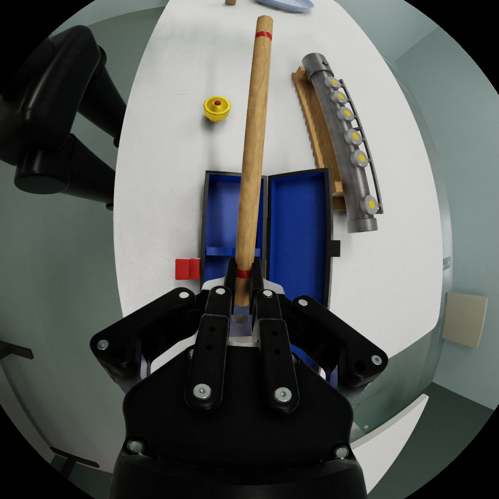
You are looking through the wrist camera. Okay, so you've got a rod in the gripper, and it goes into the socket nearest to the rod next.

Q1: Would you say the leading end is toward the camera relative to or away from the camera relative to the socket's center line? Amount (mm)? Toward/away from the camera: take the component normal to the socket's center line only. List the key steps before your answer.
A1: Leading end at (241, 302), socket at (240, 318)
Gap along the axis ≈ 11.4 mm
Pushed straight in, it lands at (240, 315)
Its miss has a component of 2.9 px away from the camera
Scale that way ≈ 0.68 px/mm
Offset = 2.9 / 0.68 = 4.3 mm
=> Away, 4.3 mm
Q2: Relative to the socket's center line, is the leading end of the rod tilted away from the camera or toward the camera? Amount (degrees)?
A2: Away, 4°
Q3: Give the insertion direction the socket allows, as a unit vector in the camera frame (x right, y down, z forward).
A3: [-0.07, 0.97, 0.22]
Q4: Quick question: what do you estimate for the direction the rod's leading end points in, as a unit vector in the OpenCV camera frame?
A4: [-0.08, 0.96, 0.28]
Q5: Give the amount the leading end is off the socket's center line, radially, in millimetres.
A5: 4.2 mm
